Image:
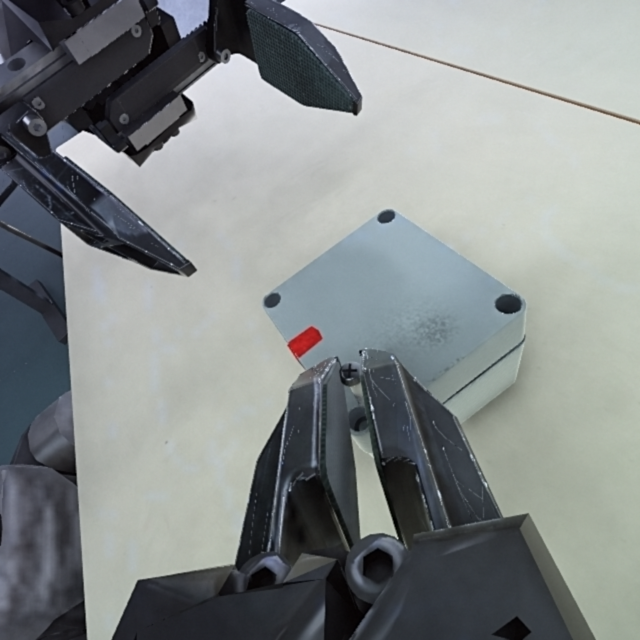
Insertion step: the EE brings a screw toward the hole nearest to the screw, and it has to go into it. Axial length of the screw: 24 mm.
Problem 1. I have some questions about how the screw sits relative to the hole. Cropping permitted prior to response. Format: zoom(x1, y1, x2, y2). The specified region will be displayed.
zoom(310, 350, 410, 450)
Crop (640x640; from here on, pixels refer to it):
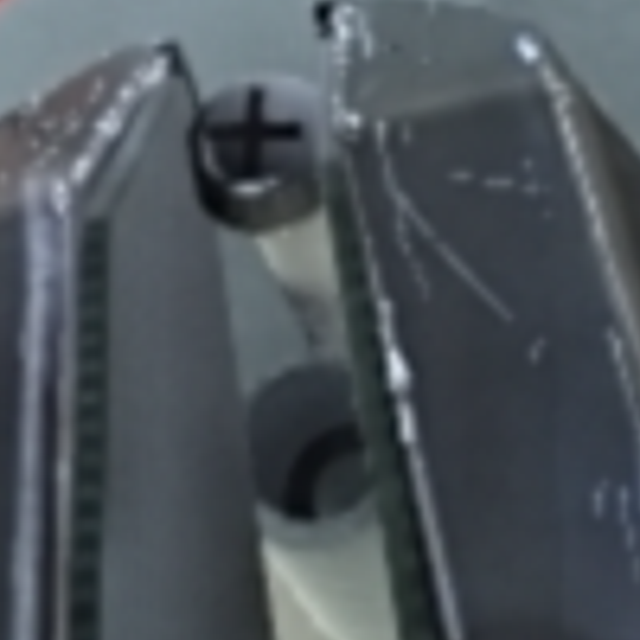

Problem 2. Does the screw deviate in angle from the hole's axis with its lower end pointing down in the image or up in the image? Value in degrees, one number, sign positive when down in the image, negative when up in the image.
0

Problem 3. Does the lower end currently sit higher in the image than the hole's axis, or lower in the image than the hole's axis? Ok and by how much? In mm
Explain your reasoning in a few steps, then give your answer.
Lower end at [354, 338], hole at [311, 438]
Gap along the axis ≈ 2.4 mm
Pushed straight in, it lands at [365, 355]
Its miss has a component of 76.2 px up in the image
Scale that way ≈ 18.9 px/mm
Offset = 76.2 / 18.9 = 4.0 mm
=> 4.0 mm higher

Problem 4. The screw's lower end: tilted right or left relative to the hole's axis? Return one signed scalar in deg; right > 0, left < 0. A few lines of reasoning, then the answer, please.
Lower end at [354, 338]
20 mm back along its center line: [273, 171]
If it were straight, that would be at [245, 175]
The difference has a component of 28.3 px right
At about 22.13 px/mm, that's 28.3 / 22.13 = 1.3 mm
Its tail end leans asin(1.3 / 20) = 4° that way, so its lower end points left
=> -4

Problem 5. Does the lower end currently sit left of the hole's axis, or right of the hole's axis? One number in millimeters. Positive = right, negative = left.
3.1

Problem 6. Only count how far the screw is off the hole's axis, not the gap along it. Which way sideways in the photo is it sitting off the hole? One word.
right

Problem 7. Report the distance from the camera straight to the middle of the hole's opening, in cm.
12.7 cm

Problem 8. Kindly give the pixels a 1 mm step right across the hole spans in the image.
19.2

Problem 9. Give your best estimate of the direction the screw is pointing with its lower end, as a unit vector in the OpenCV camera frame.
[0.27, 0.54, 0.79]
